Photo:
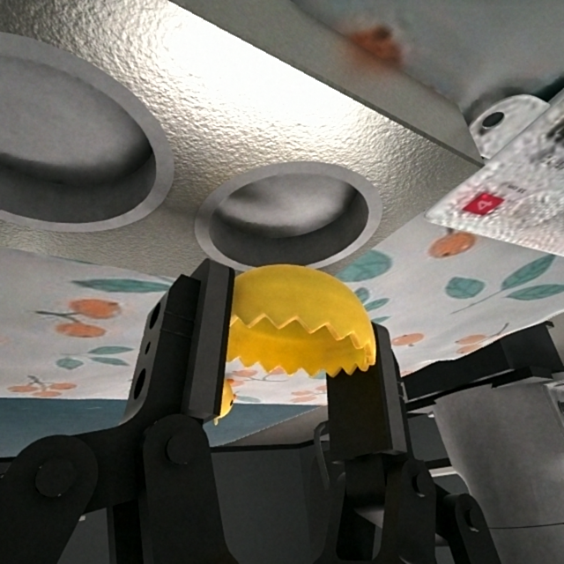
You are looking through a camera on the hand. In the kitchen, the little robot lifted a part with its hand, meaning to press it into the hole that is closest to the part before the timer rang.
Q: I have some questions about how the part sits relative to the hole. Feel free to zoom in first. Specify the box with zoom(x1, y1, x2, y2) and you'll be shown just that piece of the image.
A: zoom(120, 150, 430, 460)
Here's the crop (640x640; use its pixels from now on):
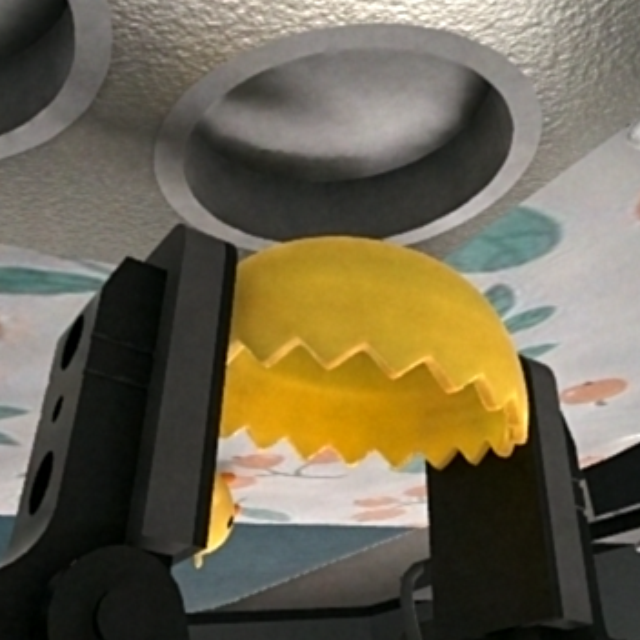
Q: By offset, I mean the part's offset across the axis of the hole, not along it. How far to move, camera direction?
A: 5.3 mm toward the camera.
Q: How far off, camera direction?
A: 5.3 mm too far from the camera.
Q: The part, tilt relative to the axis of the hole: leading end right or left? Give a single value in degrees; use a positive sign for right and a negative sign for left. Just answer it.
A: 13
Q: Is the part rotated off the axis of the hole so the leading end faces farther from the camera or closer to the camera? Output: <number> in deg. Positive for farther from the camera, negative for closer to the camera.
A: -1
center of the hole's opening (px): (349, 163)
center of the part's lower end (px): (358, 276)
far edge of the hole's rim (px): (360, 243)
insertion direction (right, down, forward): [-0.11, -0.88, 0.47]
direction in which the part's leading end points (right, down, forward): [0.12, -0.90, 0.43]
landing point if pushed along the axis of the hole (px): (346, 184)
